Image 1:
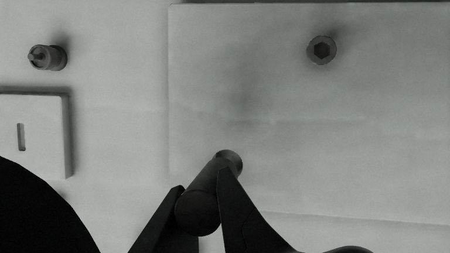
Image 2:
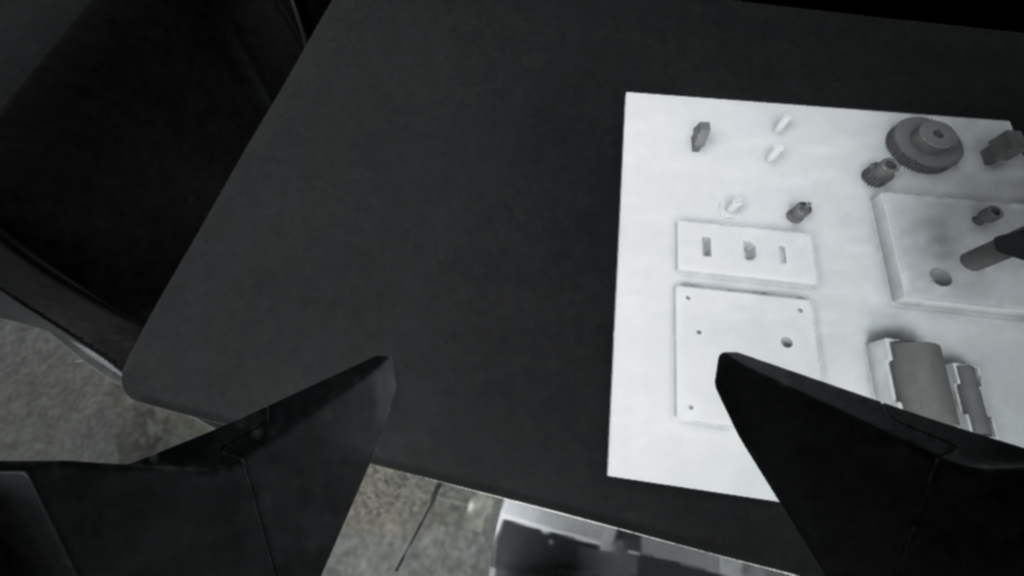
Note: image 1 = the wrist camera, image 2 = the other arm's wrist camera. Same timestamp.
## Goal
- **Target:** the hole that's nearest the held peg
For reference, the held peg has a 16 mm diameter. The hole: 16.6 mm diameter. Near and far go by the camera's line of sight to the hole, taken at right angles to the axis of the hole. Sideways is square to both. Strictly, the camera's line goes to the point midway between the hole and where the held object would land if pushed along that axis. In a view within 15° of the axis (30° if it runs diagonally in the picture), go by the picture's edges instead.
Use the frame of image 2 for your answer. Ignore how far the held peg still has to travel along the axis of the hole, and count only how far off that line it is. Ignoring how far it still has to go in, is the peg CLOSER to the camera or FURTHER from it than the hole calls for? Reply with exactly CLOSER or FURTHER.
FURTHER
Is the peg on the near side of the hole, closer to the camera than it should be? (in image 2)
No
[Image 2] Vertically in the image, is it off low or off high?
High
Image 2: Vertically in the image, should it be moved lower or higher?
Lower
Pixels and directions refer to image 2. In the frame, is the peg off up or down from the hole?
up
